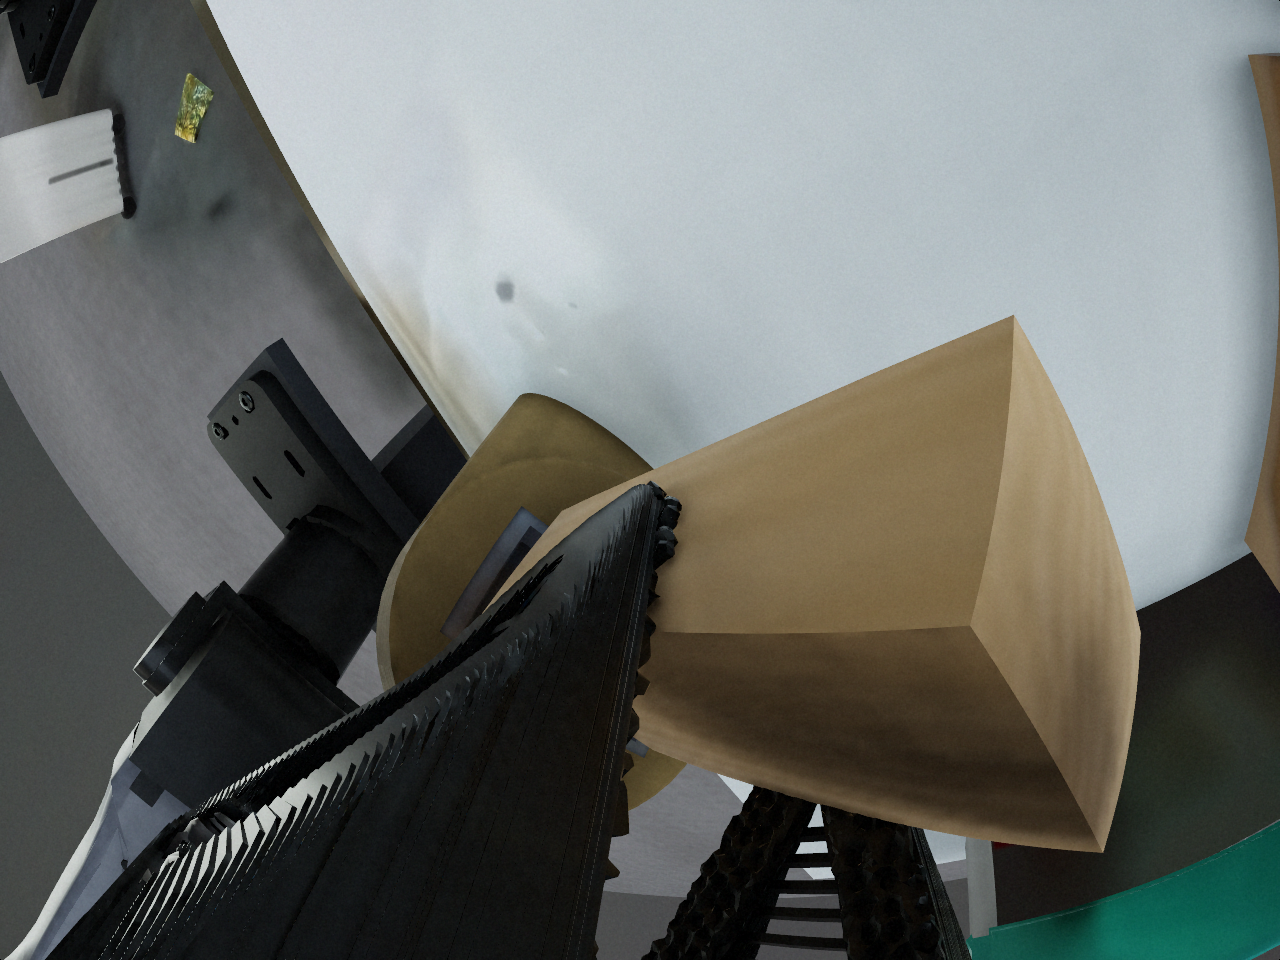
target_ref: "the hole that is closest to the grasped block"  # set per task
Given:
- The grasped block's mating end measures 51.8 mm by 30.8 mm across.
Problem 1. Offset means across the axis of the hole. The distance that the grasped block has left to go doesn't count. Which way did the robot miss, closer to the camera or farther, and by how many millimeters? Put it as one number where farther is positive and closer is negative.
-1.8 mm
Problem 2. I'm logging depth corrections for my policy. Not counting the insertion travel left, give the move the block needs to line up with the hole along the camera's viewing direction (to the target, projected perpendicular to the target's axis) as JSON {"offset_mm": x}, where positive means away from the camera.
{"offset_mm": 1.8}
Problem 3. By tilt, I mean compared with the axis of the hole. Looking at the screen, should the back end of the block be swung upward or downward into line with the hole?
upward
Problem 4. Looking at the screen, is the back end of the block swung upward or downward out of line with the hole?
downward
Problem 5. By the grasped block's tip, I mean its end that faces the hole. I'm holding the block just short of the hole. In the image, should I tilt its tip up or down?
Down
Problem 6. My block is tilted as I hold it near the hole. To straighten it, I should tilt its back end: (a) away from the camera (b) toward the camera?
a
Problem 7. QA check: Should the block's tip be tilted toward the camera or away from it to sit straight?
The tip should be tilted 4.3° toward the camera.
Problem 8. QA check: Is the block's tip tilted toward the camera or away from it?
The tip is tilted 4.3° away from the camera.
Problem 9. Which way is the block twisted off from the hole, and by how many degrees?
Clockwise, 4.2°
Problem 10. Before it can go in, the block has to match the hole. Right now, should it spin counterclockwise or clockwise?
counterclockwise
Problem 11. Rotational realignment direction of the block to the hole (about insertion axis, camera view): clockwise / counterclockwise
counterclockwise
